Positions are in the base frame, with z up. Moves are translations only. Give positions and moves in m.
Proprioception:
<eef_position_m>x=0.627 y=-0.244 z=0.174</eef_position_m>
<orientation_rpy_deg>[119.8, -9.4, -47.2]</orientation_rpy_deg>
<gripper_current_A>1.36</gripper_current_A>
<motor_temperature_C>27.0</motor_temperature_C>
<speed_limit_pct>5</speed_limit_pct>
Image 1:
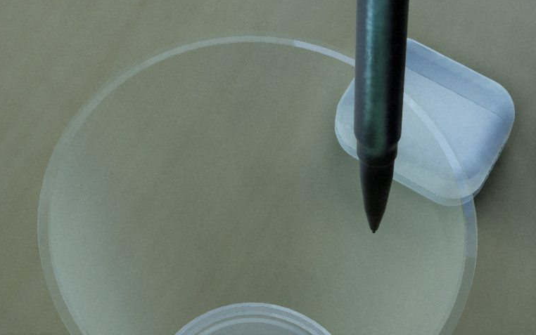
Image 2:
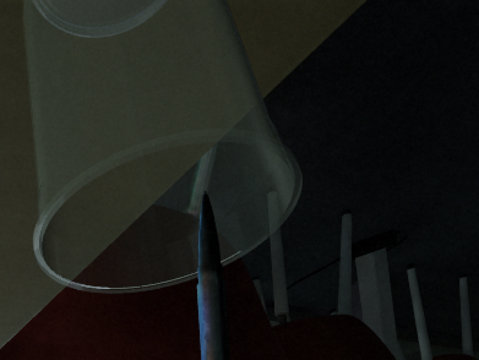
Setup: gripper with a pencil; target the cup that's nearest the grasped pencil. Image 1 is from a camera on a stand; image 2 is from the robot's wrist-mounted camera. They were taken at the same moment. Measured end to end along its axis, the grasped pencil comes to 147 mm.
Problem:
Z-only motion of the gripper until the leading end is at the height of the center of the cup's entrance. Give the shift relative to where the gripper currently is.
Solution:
x=0.000 y=0.000 z=-0.002

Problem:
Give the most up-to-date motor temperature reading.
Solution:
27.0 C

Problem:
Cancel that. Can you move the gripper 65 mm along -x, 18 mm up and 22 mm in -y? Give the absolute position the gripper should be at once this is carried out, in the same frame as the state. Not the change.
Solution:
x=0.562 y=-0.266 z=0.192
